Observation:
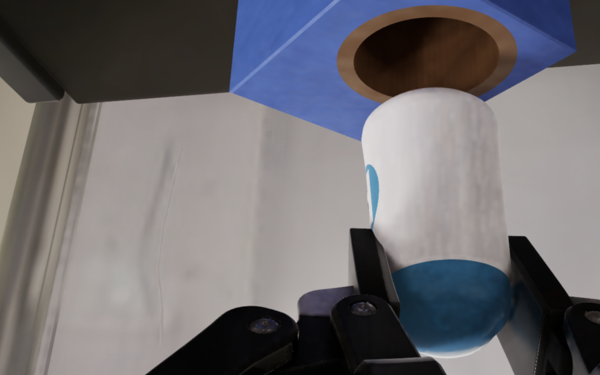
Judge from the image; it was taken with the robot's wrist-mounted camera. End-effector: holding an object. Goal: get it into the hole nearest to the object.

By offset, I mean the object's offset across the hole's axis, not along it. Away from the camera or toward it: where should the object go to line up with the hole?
Toward it
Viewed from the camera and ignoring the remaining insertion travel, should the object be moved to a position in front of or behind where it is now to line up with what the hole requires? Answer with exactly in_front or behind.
in_front
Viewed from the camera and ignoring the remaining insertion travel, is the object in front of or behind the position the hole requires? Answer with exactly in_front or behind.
behind
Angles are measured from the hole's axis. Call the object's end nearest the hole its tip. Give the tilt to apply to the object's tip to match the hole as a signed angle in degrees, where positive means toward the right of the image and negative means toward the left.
+2°
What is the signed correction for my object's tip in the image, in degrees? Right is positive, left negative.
2°
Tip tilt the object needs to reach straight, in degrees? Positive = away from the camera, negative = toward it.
-9°
